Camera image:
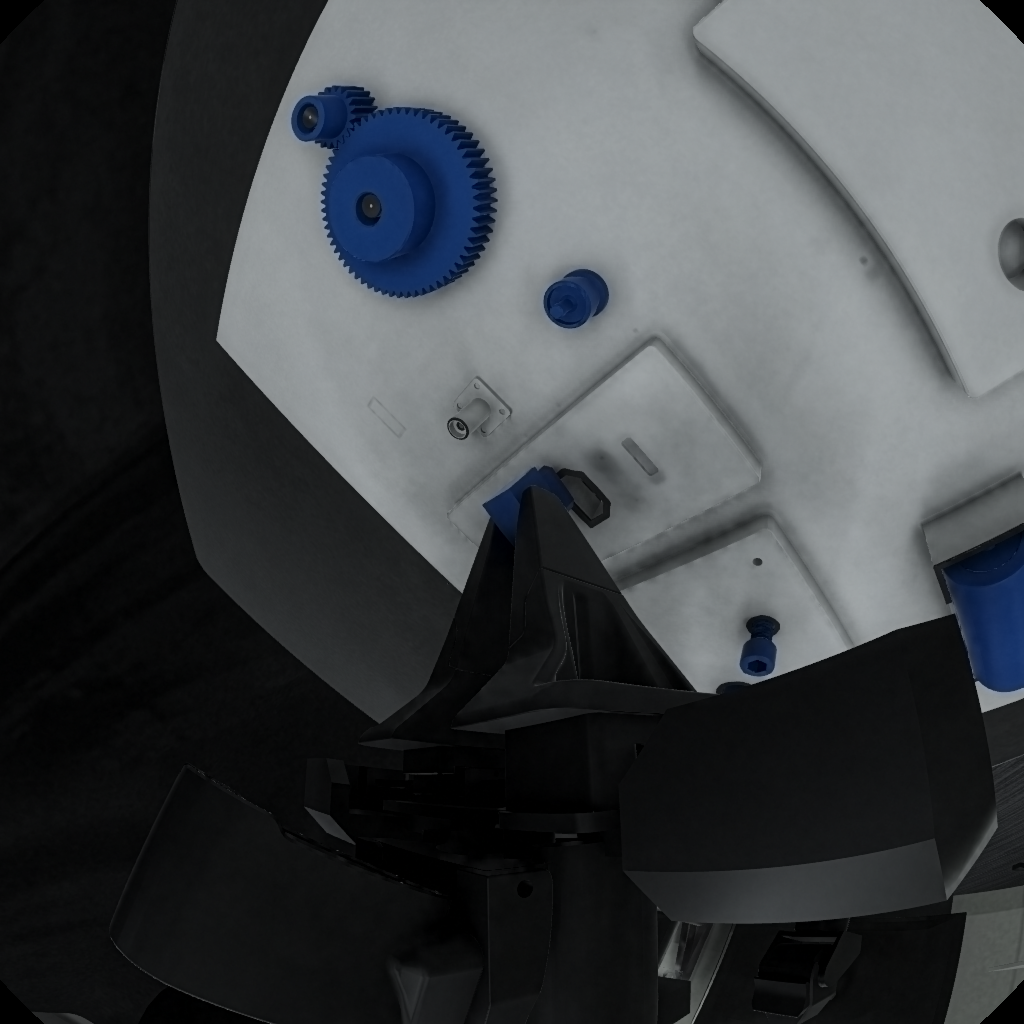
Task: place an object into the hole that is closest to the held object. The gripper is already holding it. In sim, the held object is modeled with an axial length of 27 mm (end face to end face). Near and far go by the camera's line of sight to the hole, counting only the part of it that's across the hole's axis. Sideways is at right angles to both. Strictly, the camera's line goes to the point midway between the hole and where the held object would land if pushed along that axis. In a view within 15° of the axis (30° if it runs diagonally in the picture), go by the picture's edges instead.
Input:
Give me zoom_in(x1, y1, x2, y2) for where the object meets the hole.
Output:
zoom_in(480, 420, 640, 580)
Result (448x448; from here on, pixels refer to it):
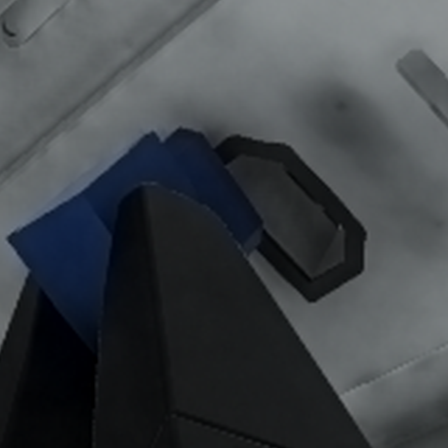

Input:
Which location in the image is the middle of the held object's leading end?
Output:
(209, 191)

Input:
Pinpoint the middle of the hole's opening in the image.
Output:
(285, 214)

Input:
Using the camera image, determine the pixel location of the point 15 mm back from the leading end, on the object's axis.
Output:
(152, 248)

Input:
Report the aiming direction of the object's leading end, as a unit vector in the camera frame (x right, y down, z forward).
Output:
[0.48, -0.45, 0.75]

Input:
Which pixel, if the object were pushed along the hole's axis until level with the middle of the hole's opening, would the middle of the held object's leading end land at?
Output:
(224, 169)

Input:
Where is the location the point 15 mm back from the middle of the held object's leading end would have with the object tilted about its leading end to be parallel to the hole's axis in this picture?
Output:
(155, 267)

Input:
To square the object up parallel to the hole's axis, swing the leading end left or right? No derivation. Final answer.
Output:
Left

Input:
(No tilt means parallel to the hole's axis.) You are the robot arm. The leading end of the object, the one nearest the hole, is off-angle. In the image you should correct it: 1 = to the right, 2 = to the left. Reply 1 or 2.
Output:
2

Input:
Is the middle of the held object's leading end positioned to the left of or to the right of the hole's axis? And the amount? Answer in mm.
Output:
9 mm left

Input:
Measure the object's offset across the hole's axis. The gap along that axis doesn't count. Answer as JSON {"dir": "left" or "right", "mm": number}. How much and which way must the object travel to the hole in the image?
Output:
{"dir": "right", "mm": 9}

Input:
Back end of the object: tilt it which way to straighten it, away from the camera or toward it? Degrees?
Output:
Away from the camera, 7.8°

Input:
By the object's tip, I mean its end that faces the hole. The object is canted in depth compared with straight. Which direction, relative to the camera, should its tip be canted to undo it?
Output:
Toward the camera
